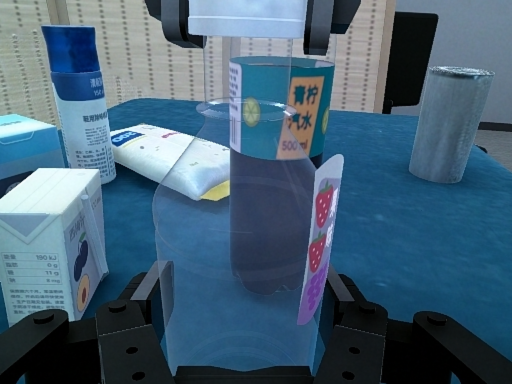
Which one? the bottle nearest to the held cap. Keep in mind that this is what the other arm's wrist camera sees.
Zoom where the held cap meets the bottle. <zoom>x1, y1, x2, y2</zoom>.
<zoom>140, 0, 330, 190</zoom>
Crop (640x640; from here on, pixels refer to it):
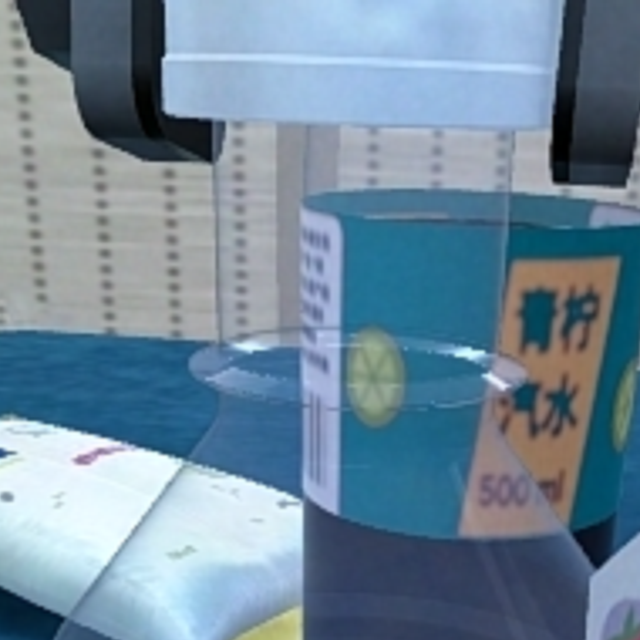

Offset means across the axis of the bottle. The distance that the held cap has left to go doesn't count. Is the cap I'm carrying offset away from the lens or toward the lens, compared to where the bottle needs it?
It's offset away from the lens.

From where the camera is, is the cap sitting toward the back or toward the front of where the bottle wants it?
back

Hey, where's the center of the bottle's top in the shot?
(360, 351)

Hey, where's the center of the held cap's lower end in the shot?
(363, 120)

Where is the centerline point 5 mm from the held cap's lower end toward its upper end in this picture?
(365, 55)

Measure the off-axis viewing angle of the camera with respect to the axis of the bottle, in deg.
78

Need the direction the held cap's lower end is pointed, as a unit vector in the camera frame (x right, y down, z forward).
[-0.03, 0.91, 0.42]
